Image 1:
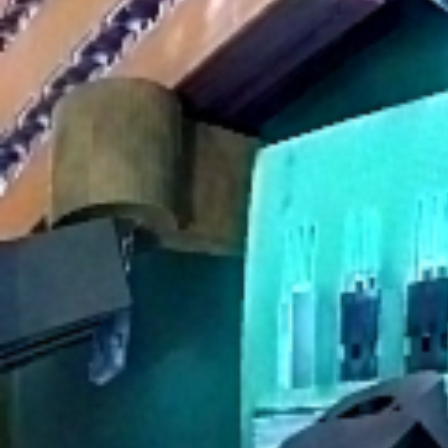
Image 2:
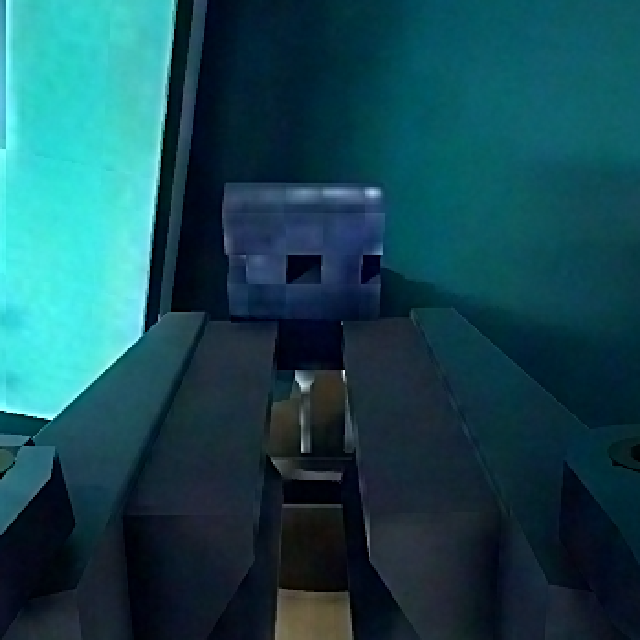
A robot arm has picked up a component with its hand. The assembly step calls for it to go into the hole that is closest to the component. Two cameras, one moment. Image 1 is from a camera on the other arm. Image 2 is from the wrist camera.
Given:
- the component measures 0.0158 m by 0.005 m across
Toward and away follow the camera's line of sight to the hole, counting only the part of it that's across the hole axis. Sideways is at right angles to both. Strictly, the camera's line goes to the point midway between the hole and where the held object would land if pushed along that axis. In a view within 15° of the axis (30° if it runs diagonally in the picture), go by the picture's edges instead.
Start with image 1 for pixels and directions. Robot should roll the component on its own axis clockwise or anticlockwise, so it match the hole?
clockwise
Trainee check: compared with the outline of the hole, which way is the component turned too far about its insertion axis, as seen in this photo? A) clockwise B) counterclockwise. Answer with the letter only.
B
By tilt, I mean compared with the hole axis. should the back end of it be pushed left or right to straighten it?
right
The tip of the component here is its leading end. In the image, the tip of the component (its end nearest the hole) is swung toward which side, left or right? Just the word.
right
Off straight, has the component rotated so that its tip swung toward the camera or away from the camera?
Away from the camera
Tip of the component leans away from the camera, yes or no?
Yes
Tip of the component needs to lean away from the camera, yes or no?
No
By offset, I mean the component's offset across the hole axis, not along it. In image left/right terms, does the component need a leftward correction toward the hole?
Yes
